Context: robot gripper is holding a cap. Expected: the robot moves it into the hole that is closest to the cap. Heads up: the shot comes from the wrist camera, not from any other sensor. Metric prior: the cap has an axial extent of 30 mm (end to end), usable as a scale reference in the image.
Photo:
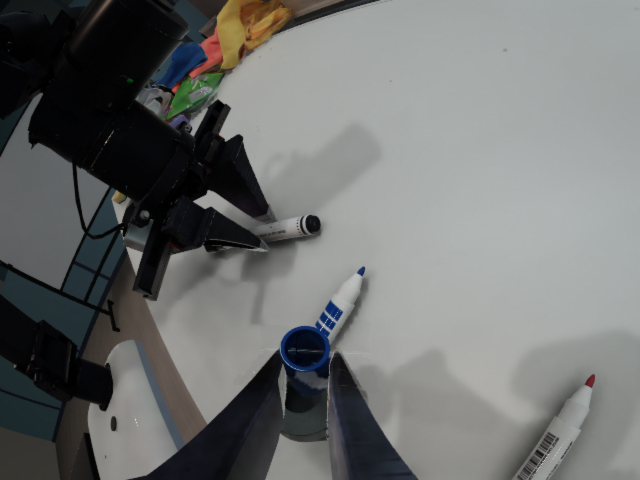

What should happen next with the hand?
Move the cap 5.7 mm to the left. Then slide it straight in.
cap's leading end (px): (311, 378)
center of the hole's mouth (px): (300, 395)
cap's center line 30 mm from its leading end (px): (307, 348)
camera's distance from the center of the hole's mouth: 14.3 cm
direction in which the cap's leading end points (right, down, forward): [0.02, 0.68, 0.74]
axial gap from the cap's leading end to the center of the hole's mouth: 19.7 mm
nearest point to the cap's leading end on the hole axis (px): (297, 382)
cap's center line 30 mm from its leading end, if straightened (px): (307, 348)
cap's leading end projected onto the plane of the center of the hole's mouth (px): (313, 392)
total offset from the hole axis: 5.7 mm
